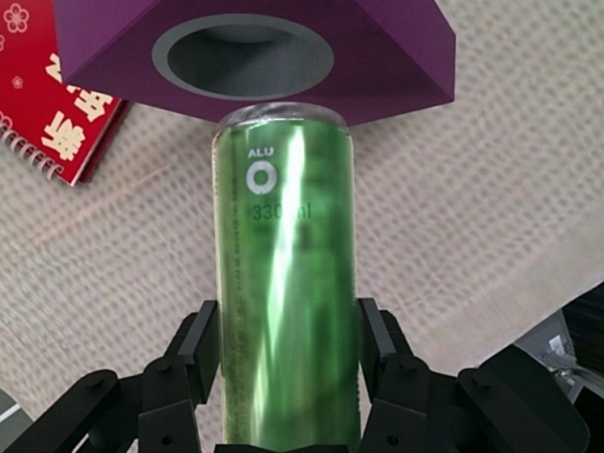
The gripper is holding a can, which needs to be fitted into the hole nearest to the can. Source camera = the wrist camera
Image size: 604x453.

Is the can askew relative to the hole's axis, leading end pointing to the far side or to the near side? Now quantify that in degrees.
5° to the far side
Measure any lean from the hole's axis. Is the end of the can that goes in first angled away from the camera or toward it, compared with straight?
away
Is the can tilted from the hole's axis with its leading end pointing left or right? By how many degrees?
0°
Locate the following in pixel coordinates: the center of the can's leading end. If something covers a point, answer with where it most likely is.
[281, 129]
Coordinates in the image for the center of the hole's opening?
[245, 68]
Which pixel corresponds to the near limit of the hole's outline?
[239, 24]
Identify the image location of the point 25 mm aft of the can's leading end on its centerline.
[283, 192]
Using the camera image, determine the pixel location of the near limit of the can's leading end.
[284, 99]
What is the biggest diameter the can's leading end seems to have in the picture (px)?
129
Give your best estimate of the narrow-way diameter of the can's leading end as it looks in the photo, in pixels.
49
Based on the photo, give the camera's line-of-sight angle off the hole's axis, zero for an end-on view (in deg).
66
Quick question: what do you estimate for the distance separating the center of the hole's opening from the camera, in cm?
14.9 cm
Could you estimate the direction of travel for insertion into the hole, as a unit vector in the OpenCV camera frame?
[-0.04, -0.99, -0.12]
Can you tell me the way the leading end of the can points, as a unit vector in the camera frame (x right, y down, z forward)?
[-0.03, -1.00, -0.03]
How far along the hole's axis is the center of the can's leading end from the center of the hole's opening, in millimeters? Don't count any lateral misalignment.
23.1 mm
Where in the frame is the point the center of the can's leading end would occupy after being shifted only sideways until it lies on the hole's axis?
[248, 130]
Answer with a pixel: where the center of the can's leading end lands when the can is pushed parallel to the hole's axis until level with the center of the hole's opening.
[279, 67]
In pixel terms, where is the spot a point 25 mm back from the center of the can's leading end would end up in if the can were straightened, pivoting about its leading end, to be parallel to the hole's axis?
[283, 192]
